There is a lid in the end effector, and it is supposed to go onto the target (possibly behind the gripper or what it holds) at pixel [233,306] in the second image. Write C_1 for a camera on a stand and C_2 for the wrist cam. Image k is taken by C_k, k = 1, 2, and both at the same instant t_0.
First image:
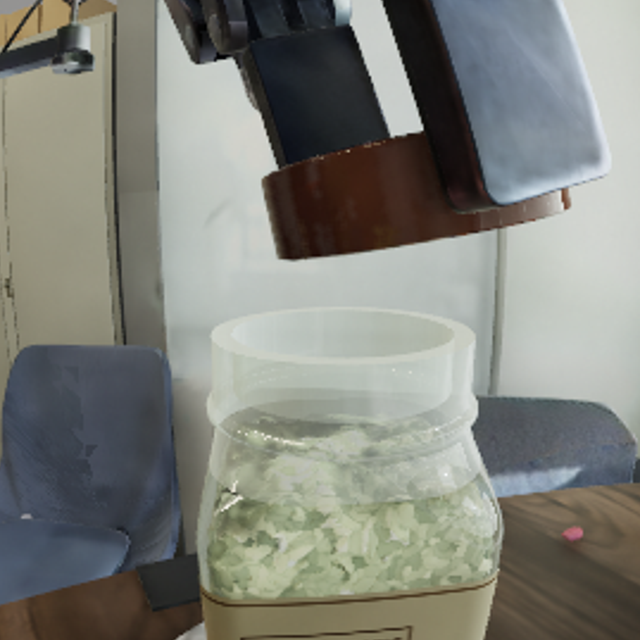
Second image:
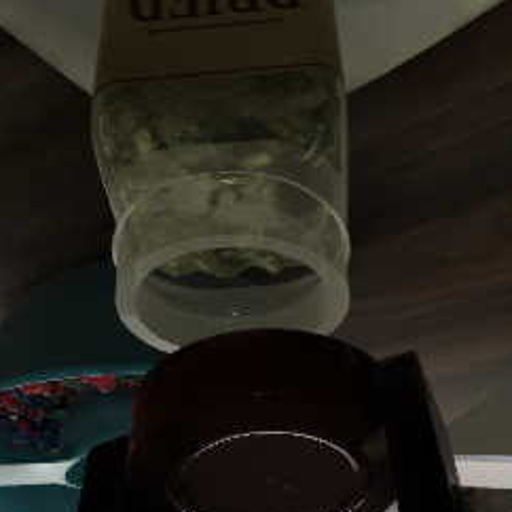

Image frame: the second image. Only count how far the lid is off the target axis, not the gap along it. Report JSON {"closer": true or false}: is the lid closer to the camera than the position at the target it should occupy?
{"closer": false}
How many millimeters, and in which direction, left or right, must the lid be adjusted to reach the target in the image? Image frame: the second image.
5.0 mm, left
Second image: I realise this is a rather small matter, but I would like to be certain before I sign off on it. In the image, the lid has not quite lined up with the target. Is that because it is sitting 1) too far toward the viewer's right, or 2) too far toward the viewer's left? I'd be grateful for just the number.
1
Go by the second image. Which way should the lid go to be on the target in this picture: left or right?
left
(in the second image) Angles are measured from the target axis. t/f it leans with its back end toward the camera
true
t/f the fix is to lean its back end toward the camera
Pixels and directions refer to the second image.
false
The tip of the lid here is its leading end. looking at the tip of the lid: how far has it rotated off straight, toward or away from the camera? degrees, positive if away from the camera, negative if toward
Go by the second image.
+12°
